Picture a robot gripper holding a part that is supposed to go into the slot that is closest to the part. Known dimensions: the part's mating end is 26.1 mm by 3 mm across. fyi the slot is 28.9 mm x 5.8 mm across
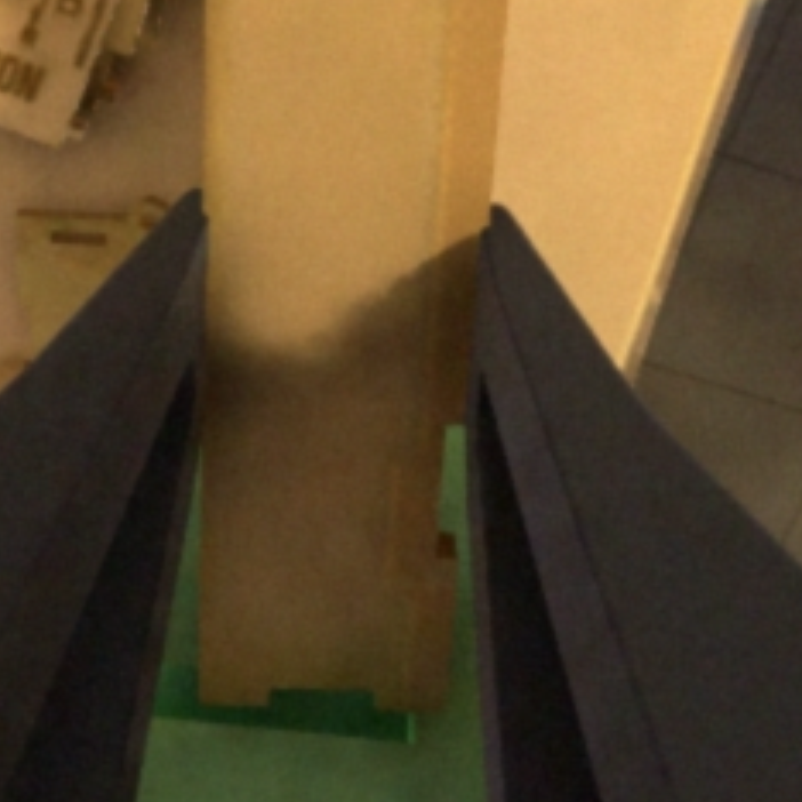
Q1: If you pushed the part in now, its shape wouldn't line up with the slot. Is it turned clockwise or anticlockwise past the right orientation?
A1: It's turned anticlockwise past it.
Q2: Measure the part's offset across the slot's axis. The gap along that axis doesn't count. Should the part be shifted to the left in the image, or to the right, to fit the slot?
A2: It should be shifted to the left.
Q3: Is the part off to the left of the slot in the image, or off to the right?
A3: It's off to the right.
